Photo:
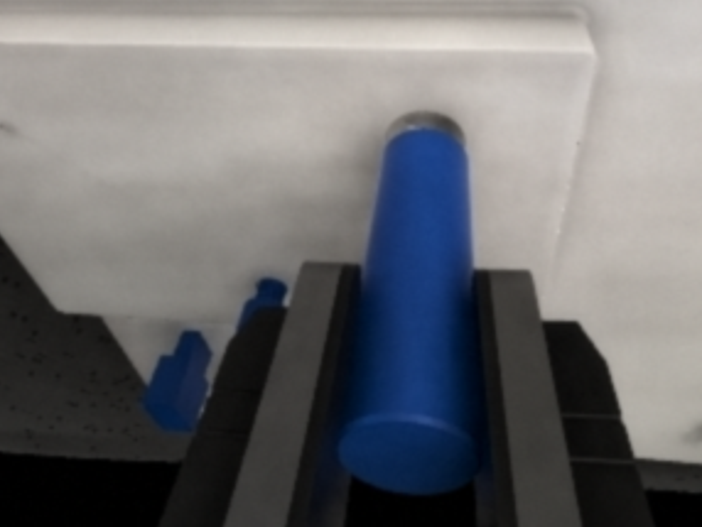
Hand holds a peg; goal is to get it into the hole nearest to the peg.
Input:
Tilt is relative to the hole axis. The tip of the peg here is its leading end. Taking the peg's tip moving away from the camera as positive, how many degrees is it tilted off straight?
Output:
6.7°

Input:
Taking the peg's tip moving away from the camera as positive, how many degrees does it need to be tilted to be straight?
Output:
-6.7°

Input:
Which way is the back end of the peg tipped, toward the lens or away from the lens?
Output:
Toward the lens

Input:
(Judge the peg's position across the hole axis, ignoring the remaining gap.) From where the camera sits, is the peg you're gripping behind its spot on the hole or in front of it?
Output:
In front

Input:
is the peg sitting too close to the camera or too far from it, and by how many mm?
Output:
too close to the camera, 8.7 mm

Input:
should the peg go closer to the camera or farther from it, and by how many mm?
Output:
farther from the camera, 8.7 mm
